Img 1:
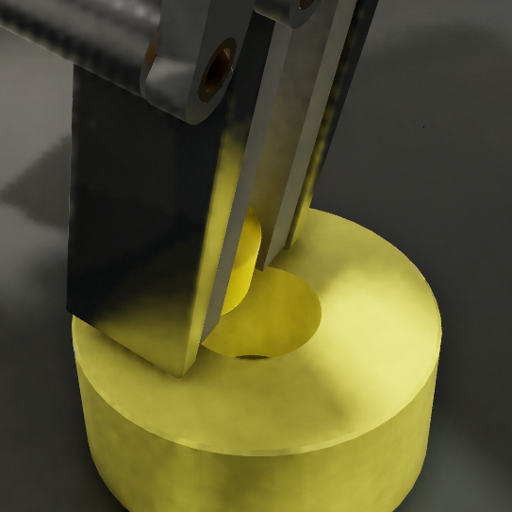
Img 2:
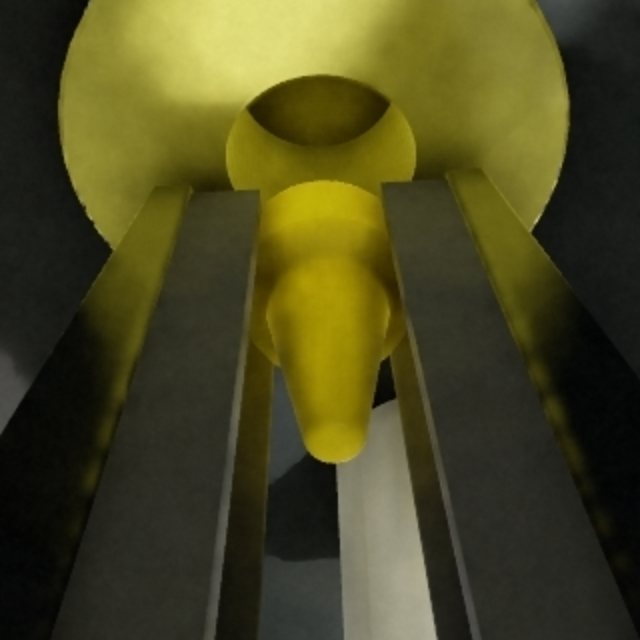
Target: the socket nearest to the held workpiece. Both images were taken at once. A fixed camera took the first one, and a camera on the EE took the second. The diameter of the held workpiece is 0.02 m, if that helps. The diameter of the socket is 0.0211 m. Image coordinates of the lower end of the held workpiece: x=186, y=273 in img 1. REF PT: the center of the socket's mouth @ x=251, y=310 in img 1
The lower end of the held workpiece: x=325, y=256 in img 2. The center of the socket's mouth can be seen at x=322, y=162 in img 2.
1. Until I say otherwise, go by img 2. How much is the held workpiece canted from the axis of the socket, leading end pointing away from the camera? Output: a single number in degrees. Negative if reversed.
12
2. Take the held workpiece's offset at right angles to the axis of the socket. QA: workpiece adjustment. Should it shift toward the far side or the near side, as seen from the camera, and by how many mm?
Near side, 11.8 mm
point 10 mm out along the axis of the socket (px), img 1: x=250, y=260
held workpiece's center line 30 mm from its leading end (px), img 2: x=333, y=413
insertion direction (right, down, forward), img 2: [-0.09, -0.68, 0.73]
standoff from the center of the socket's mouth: 2.1 mm
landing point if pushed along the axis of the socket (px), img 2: x=324, y=245
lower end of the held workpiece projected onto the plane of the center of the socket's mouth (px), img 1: x=187, y=283
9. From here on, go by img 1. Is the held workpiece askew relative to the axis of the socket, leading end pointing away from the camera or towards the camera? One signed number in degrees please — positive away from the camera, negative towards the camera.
7
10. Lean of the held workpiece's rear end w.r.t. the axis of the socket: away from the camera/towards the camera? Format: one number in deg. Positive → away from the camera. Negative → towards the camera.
-7
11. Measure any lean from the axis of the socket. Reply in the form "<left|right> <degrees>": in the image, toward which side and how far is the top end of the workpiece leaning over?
right 10
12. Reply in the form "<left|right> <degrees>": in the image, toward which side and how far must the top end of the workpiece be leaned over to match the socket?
left 10
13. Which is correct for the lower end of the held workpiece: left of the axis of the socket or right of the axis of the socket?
left
